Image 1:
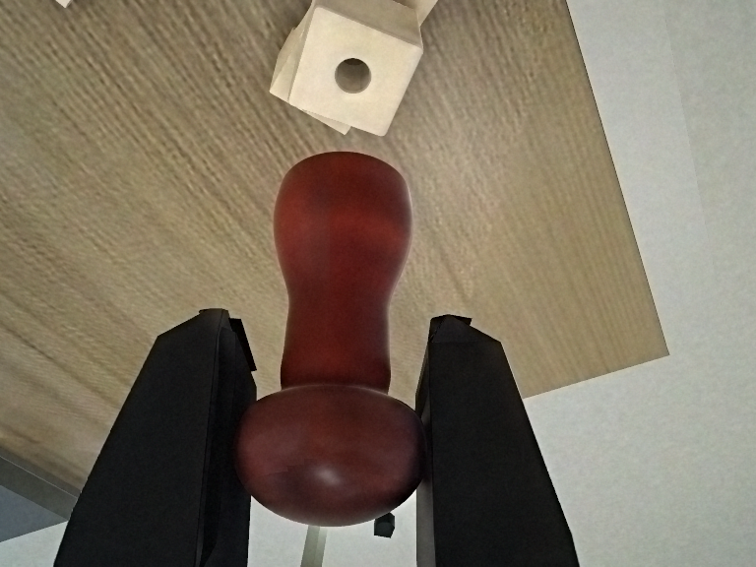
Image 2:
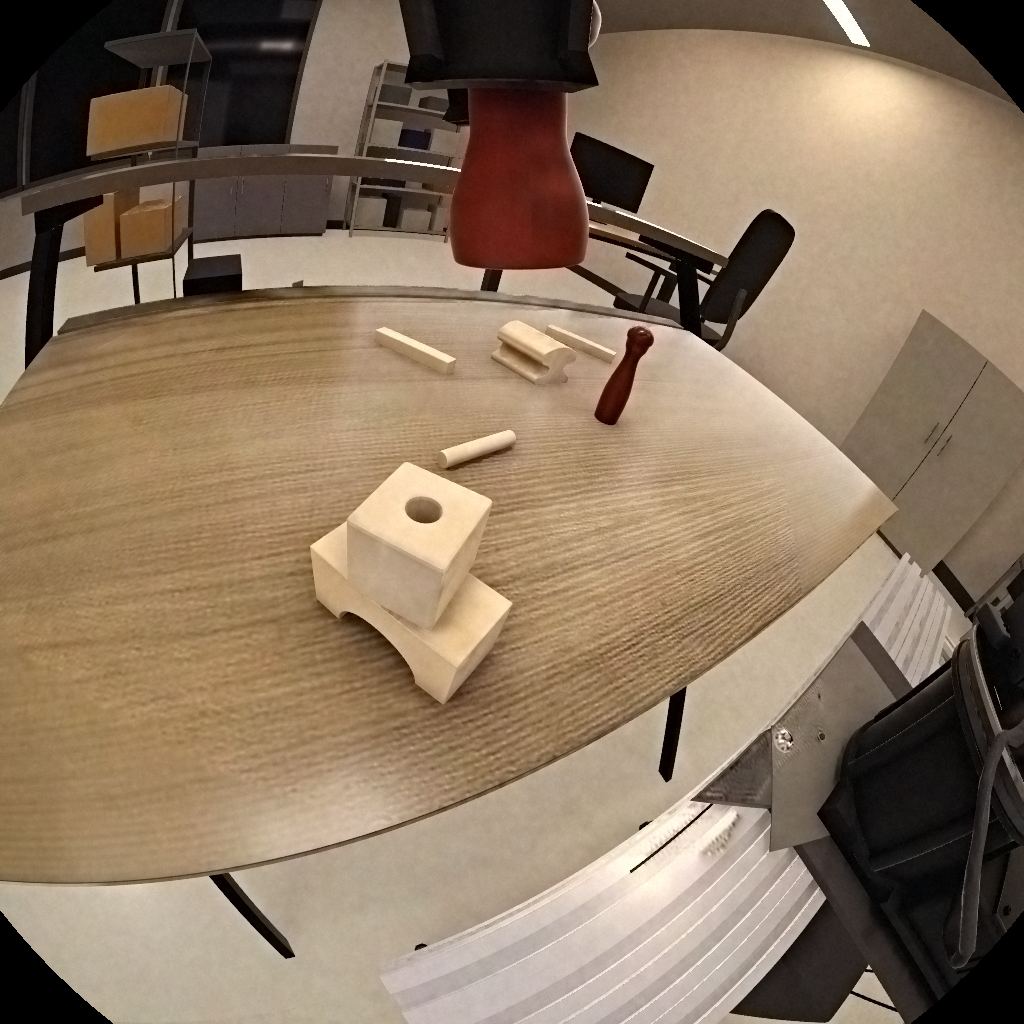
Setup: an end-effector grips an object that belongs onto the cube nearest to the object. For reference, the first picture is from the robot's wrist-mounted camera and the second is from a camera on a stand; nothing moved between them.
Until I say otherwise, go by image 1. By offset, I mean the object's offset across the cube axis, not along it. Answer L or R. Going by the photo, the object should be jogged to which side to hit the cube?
R

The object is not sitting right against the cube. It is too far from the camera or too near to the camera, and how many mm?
Too near to the camera, by 7.9 mm.

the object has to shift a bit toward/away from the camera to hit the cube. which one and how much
away, 7.9 mm

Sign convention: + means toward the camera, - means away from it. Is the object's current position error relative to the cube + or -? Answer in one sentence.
The error is +.

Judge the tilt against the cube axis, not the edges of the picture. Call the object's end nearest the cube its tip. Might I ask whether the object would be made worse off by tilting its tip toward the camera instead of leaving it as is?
Yes

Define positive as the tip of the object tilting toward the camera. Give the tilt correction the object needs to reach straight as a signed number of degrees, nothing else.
-16
